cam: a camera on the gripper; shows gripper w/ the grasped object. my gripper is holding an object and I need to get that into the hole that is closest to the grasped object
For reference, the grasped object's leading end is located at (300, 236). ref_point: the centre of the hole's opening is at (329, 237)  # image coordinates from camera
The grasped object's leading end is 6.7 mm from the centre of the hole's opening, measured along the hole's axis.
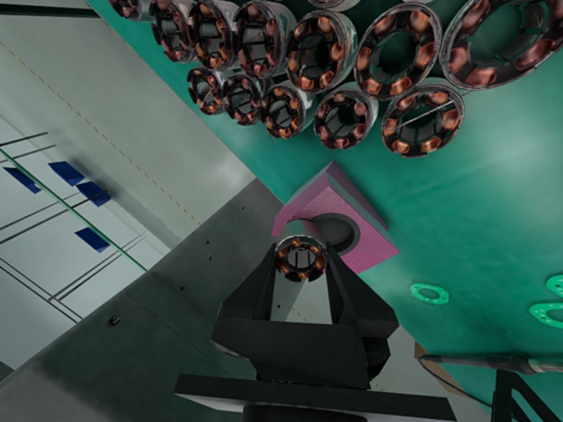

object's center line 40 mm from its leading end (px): (300, 262)
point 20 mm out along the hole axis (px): (332, 251)
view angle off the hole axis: 41°
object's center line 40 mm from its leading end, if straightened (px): (299, 268)
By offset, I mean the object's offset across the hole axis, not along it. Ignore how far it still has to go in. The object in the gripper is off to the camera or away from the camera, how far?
To the camera, 8.6 mm.
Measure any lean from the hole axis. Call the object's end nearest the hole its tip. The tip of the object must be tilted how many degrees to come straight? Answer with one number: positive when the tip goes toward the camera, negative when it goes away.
+9°
